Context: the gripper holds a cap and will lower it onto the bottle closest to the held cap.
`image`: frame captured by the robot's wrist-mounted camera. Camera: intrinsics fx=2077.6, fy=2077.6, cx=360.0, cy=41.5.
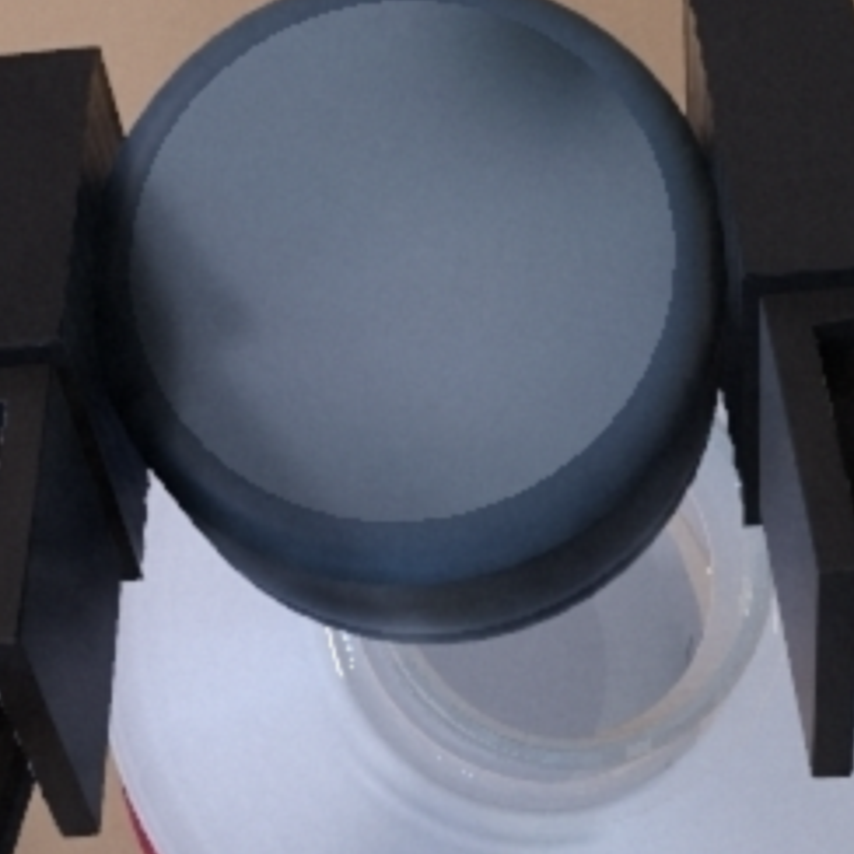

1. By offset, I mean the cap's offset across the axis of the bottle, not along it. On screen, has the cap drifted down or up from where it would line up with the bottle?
Up

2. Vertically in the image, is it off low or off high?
High

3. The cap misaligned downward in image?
No

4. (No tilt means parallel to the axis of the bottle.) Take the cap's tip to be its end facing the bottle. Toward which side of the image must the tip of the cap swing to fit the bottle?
Left

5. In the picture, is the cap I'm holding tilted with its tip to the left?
No

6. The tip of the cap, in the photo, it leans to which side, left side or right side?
right

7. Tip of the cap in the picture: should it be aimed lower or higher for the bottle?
higher

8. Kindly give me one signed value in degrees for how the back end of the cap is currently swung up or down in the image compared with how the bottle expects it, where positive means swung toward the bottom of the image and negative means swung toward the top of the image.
-6°

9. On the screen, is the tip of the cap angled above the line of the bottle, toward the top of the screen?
No

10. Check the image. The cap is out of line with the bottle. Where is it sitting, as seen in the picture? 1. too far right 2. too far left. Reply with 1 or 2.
2

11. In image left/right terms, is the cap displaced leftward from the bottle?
Yes

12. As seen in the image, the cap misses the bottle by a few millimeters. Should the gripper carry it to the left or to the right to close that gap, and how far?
To the right, 9.1 mm
